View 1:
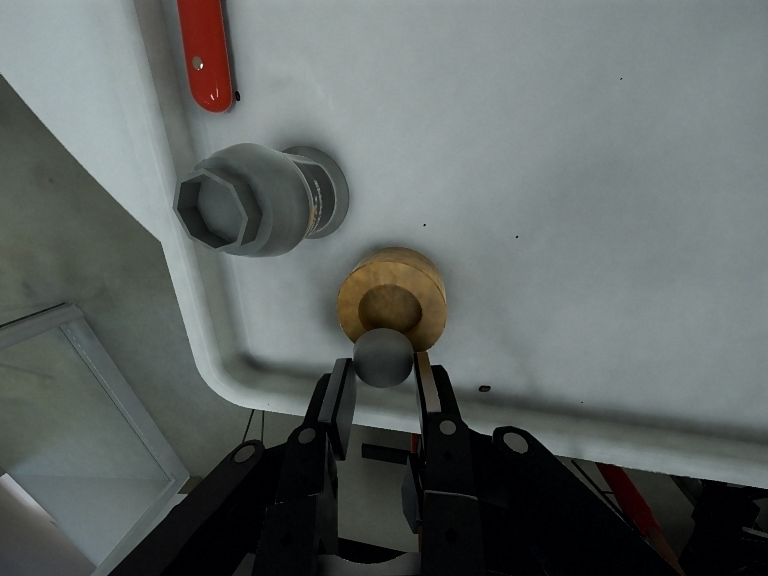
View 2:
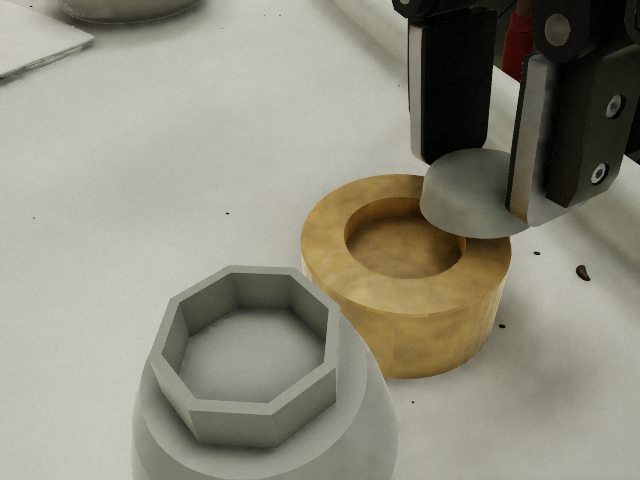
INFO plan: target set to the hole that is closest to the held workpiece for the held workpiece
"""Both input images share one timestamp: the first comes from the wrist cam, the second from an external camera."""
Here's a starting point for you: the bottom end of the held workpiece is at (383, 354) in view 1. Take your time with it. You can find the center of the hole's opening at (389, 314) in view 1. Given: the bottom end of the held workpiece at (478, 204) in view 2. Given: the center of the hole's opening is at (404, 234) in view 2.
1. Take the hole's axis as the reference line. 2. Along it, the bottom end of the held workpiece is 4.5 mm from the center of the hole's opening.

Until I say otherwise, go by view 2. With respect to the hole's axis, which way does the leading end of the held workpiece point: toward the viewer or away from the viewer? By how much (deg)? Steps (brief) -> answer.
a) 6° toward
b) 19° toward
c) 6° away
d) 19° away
If it were straight, the held workpiece would be seen about 52° from end-on
It's seen about 58° from end-on
Its rear end leans 58 - 52 = 6° away from the viewer, so its leading end points toward the viewer
Answer: a
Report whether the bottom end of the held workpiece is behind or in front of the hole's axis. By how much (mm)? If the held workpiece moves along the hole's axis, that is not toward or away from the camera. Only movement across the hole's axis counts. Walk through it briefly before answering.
View 2: leading end at (478, 204), hole at (404, 234)
View 1: leading end at (383, 354), hole at (389, 314)
Let g be the gap along the axis, d the offset away from view 2's camera, and s the offset to the right in view 2
s ≈ 17.3 mm
In view 2 it looks 9.4 mm out along the axis: 0.74 g + 0.67 d - 0.05 s = 9.4
In view 1 it looks 2.8 mm across the axis (right is positive): 0.92 d - 0.39 s = 2.8
Solving: g = 4.5 mm, d = 10.4 mm
Answer: Behind, 10.4 mm
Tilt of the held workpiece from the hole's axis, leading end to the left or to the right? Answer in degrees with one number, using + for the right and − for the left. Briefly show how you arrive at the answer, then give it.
Leading end at (478, 204)
10 mm back along its center line: (481, 170)
If it were straight, that would be at (484, 173)
The difference has a component of 3.4 px to the left
At about 4.22 px/mm, that's 3.4 / 4.22 = 0.8 mm
Its rear end leans asin(0.8 / 10) = 5° that way, so its leading end points to the right
Answer: 5
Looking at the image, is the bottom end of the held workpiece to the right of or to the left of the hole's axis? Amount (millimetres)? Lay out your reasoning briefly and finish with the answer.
Leading end at (478, 204), hole at (404, 234)
Gap along the axis ≈ 4.5 mm
Pushed straight in, it lands at (475, 218)
Its miss has a component of 68.2 px to the right
Scale that way ≈ 3.95 px/mm
Offset = 68.2 / 3.95 = 17.3 mm
Answer: Right, 17.3 mm
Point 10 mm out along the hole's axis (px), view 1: (386, 325)
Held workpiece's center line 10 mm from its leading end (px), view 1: (382, 367)
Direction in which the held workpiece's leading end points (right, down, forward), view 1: [0.03, -0.39, 0.92]
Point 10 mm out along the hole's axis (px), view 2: (407, 204)
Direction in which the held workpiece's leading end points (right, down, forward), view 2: [0.08, 0.81, 0.58]
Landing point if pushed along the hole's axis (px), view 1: (384, 348)
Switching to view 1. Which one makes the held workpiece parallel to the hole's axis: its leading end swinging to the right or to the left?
Right
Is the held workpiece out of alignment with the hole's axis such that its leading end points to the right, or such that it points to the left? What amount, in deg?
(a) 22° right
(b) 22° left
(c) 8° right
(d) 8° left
d
